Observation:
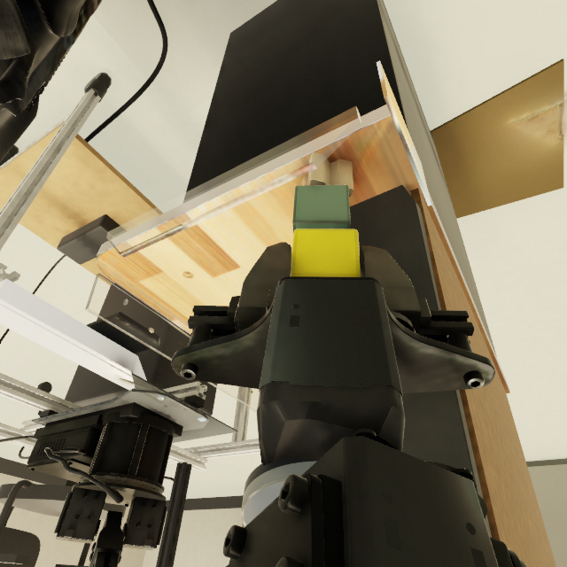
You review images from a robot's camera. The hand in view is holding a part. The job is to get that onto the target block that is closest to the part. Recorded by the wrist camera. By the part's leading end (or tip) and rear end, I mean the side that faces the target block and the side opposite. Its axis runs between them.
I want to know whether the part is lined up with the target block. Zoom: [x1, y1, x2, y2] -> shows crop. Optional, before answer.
[260, 190, 390, 320]
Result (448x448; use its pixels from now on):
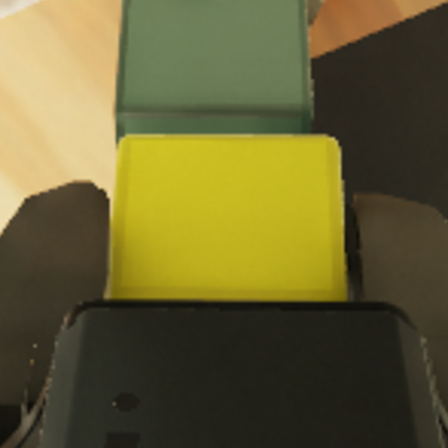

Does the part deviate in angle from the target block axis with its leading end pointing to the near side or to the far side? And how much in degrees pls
0 degrees

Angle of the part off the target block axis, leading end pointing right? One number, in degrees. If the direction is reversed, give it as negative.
1

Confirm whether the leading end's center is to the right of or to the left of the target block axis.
Right

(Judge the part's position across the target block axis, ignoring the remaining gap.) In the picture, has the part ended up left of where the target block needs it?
No

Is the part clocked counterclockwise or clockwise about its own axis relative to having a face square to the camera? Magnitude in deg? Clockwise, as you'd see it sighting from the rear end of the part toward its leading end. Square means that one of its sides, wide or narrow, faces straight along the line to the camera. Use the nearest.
Clockwise, 1 degree

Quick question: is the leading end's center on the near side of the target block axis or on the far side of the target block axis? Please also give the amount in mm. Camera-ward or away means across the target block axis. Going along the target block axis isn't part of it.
Far side, 0.8 mm
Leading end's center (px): (222, 279)
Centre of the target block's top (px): (212, 182)
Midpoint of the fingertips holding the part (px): (225, 258)
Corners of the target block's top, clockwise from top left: (111, 112), (314, 110), (303, 246), (120, 246)
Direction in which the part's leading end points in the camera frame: [0.07, -0.79, 0.62]
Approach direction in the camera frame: [0.06, -0.79, 0.61]
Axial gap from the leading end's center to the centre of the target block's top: 18.5 mm
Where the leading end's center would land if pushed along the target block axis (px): (222, 186)
